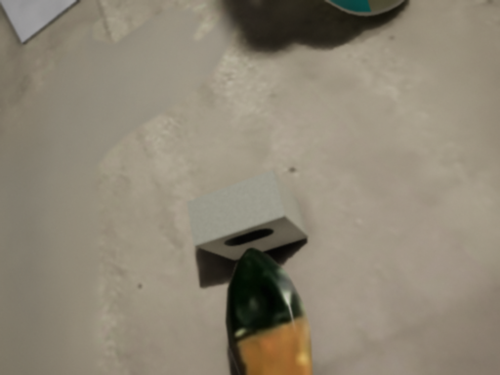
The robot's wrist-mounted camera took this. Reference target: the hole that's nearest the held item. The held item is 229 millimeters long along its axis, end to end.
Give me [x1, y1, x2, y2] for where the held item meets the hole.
[190, 155, 410, 375]
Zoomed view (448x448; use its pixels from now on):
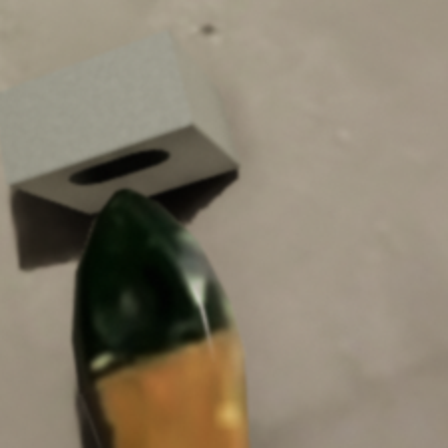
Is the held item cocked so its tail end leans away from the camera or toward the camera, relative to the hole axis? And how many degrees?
toward, 1°
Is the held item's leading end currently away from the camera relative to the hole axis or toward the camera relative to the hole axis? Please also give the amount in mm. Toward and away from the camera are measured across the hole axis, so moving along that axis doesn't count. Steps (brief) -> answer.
Leading end at x=122, y=191, hole at x=119, y=167
Gap along the axis ≈ 6.6 mm
Pushed straight in, it lands at x=117, y=165
Its miss has a component of 3.1 px toward the camera
Scale that way ≈ 1.18 px/mm
Offset = 3.1 / 1.18 = 2.6 mm
Answer: toward, 2.6 mm
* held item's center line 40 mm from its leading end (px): x=160, y=370
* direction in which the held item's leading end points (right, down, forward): [-0.20, -0.89, 0.42]
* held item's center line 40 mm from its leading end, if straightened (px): x=161, y=369
